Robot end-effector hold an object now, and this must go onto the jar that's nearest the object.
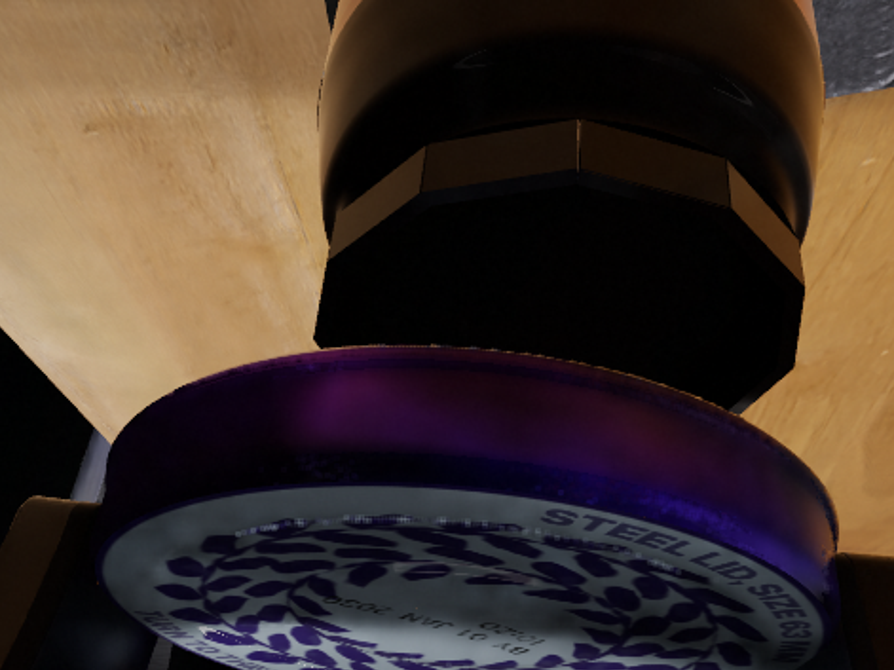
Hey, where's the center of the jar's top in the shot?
(549,354)
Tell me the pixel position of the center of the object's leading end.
(462,547)
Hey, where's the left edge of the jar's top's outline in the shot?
(315,343)
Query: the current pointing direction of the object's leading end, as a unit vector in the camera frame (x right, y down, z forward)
[0.09, -0.87, 0.48]
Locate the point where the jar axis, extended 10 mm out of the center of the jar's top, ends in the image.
(547,422)
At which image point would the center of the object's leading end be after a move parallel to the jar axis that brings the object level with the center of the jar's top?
(483,294)
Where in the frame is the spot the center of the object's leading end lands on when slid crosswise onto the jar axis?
(541,590)
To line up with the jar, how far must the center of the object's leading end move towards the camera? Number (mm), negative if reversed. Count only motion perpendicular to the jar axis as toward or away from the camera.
-11
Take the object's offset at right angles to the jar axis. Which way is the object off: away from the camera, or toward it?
toward
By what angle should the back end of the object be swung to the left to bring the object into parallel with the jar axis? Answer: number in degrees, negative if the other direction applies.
0
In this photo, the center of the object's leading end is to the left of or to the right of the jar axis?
left
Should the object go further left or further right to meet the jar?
right
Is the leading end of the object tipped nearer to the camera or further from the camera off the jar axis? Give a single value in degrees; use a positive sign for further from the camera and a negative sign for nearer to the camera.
1
